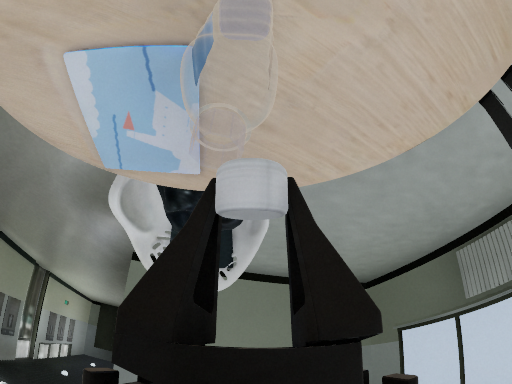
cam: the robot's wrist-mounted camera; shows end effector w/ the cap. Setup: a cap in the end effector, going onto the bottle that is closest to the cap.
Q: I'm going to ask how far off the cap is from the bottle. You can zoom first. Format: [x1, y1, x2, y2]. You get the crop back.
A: [140, 90, 340, 290]
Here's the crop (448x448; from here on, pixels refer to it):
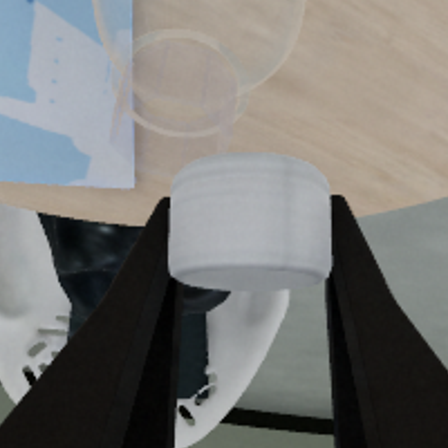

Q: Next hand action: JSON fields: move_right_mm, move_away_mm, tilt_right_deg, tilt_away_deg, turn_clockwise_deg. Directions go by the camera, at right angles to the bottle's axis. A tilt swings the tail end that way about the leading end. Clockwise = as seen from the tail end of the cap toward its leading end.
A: {"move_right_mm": -17.9, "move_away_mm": -0.6, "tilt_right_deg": -4, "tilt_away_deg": -20, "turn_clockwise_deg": 0}

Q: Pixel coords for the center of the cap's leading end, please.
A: x=250, y=176

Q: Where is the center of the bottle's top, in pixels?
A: x=169, y=139

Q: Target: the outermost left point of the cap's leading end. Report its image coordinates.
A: x=174, y=173

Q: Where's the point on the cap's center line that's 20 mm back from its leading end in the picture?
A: x=249, y=272

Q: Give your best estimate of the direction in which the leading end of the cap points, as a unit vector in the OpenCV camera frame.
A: [0.01, -0.97, 0.24]

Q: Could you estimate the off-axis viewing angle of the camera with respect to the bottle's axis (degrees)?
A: 48°

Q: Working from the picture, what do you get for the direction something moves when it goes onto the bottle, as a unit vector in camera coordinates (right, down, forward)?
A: [0.03, -0.83, 0.56]

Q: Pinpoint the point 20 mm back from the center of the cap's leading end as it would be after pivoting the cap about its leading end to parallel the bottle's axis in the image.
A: x=246, y=260

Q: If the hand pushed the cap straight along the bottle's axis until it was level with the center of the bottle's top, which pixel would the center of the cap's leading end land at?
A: x=252, y=150
